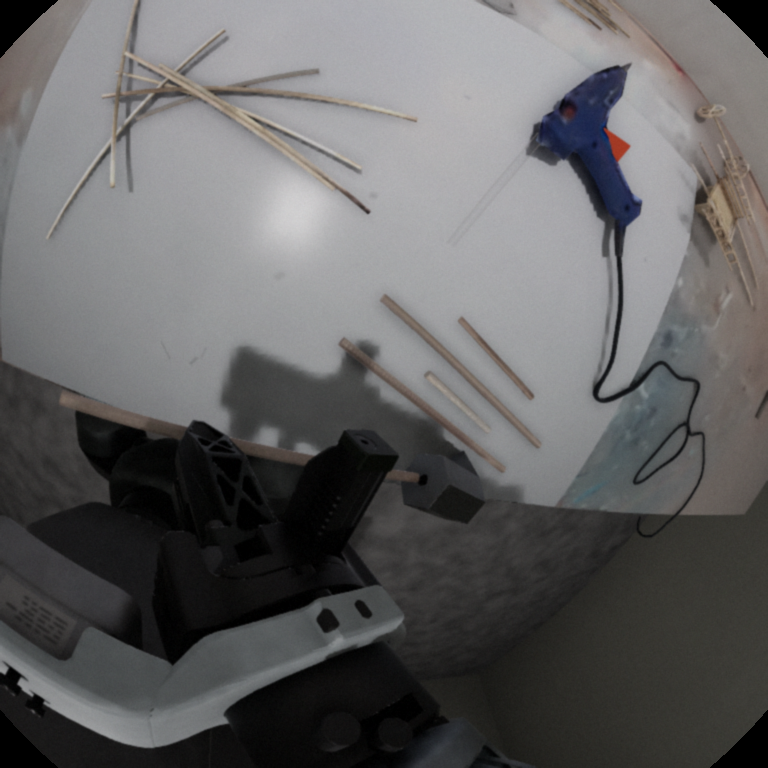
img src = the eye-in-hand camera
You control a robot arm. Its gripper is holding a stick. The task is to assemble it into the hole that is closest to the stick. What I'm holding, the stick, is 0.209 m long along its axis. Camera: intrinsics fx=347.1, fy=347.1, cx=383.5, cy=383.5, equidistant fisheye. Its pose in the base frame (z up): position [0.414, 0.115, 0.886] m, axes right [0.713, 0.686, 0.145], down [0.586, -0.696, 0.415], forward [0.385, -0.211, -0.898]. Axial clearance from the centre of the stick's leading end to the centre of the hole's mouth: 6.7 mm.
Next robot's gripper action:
Swing the stick's back end 12.8° toward the top of the picture, pivoting on its leading end. Move the stick 0.6 mm toward the viewer. Then push it straight in.
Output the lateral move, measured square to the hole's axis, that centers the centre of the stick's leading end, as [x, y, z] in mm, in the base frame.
[0.1, 0.7, 0.3]
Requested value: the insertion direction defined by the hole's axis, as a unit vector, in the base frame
[0.97, 0.00, -0.23]
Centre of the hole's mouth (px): [422, 480]
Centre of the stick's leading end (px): [416, 477]
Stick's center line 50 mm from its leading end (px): [355, 469]
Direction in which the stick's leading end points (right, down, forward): [0.76, 0.27, 0.60]
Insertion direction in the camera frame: [0.66, 0.47, 0.58]
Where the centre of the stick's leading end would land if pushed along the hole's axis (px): [421, 480]
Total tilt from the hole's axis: 12.8°
